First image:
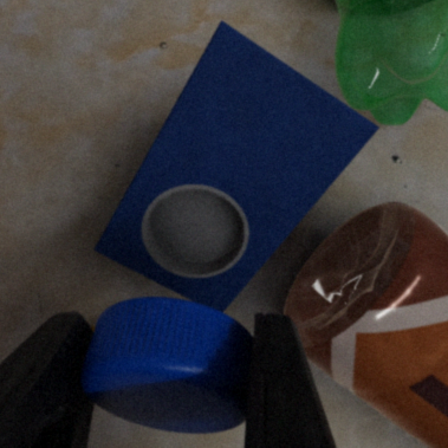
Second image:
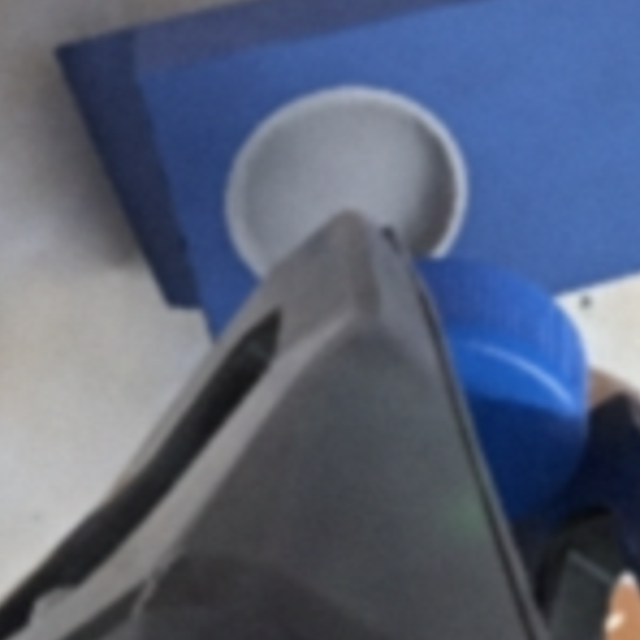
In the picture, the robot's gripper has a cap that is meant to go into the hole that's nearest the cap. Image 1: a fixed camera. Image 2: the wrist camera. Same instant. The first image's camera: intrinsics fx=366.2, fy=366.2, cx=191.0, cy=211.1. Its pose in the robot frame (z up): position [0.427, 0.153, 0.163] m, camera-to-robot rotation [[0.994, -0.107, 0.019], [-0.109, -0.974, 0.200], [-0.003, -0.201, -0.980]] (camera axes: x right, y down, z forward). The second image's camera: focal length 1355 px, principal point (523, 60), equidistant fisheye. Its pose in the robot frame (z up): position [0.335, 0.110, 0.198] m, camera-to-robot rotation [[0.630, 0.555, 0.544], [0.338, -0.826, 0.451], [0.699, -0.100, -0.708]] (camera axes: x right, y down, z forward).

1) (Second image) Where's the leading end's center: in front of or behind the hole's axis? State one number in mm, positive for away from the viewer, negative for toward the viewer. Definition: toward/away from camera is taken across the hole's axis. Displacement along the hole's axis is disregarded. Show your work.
The second image: leading end at (444, 369), hole at (347, 200)
The first image: leading end at (175, 342), hole at (194, 234)
Let g be the gap along the axis, d the offset away from the second image's camera, and s the offset to the right in the second image
s ≈ 3.8 mm
In the second image it looks 19.9 mm out along the axis: 0.46 g + 0.89 d - 0.02 s = 19.9
In the first image it looks -1.1 mm across the axis (right is positive): 0.95 d + 0.31 s = -1.1
Solving: g = 48.1 mm, d = -2.4 mm
Answer: -2.4
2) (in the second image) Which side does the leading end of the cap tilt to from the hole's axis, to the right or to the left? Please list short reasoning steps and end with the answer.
Leading end at (444, 369)
10 mm back along its center line: (438, 435)
If it were straight, that would be at (465, 424)
The difference has a component of 30.0 px to the left
At about 10.19 px/mm, that's 30.0 / 10.19 = 2.9 mm
Its rear end leans asin(2.9 / 10) = 17° that way, so its leading end points to the right
Answer: Right
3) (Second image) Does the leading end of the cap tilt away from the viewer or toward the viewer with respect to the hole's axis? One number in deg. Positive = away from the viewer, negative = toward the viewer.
-3
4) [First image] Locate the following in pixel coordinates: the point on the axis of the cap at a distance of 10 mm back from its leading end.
(164, 399)
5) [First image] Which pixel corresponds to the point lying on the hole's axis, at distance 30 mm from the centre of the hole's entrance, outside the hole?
(186, 298)
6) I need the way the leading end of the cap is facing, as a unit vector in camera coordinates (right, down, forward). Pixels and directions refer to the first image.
[0.14, -0.68, 0.72]
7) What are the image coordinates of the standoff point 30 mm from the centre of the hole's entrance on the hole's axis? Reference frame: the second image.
(386, 312)
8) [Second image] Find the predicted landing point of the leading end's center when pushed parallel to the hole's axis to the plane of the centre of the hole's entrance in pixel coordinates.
(368, 176)
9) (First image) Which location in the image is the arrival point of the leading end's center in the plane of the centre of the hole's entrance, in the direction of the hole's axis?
(192, 221)
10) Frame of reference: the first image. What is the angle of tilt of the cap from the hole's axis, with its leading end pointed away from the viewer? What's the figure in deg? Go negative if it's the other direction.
-17
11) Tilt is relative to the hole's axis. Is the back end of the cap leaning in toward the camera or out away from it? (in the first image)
away
